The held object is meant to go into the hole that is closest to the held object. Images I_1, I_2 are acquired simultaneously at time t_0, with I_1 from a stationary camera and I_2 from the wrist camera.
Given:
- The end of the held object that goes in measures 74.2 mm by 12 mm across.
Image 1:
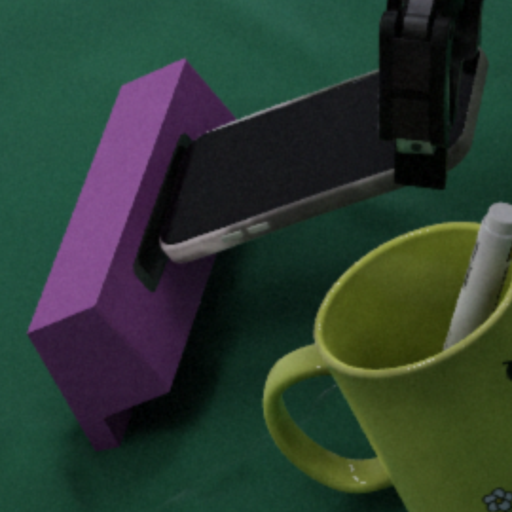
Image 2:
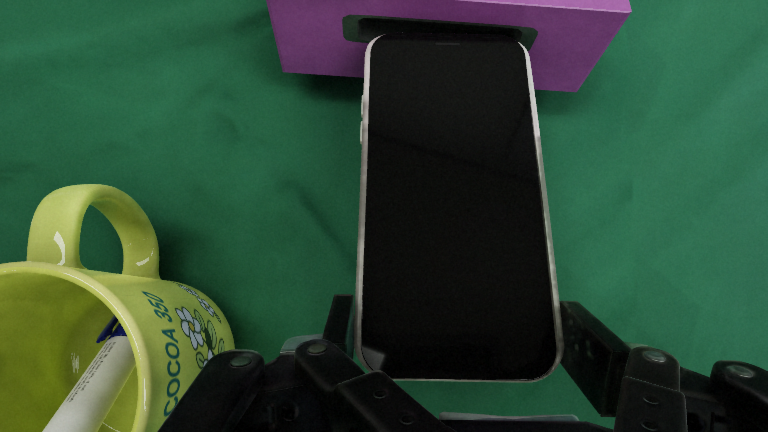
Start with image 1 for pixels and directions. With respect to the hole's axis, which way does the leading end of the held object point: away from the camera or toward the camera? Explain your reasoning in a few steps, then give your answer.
If it were straight, the held object would be seen about 57° from end-on
It's seen about 60° from end-on
Its back end leans 60 - 57 = 3° away from the camera, so its leading end points toward the camera
=> toward

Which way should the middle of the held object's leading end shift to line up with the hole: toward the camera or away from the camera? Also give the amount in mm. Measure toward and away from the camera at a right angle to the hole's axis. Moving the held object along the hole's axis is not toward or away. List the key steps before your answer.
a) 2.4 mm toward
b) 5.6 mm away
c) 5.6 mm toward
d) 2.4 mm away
Image 1: leading end at [175, 204], hole at [168, 212]
Image 2: leading end at [445, 39], hole at [438, 35]
Let g be the gap along the axis, d the offset away from image 1's camera, and s the offset downward in image 1
s ≈ -2.0 mm
In image 1 it looks 3.8 mm out along the axis: 0.83 g + 0.55 d = 3.8
In image 2 it looks 3.1 mm across the axis (right is positive): 0.76 d - 0.65 s = 3.1
Solving: g = 3.0 mm, d = 2.4 mm
=> a

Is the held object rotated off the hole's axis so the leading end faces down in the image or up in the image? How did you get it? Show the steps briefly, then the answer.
Leading end at [175, 204]
50 mm back along its center line: [274, 170]
If it were straight, that would be at [268, 165]
The difference has a component of 7.0 px down in the image
At about 2.41 px/mm, that's 7.0 / 2.41 = 2.9 mm
Its back end leans asin(2.9 / 50) = 3° that way, so its leading end points up in the image
=> up

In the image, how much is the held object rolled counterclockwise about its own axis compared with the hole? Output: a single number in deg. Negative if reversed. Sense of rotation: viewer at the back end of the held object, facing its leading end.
2

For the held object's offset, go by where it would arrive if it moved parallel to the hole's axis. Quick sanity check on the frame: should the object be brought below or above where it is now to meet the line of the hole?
Below
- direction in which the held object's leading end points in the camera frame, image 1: [-0.83, 0.30, 0.47]
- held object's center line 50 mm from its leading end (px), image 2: [448, 133]
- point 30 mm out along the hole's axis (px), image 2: [439, 85]
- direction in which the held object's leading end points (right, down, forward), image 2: [0.02, -0.94, 0.33]
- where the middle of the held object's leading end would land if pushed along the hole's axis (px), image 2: [445, 35]
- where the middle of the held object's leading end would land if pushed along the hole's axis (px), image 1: [169, 206]

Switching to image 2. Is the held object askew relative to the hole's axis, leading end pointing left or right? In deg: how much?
left, 1°
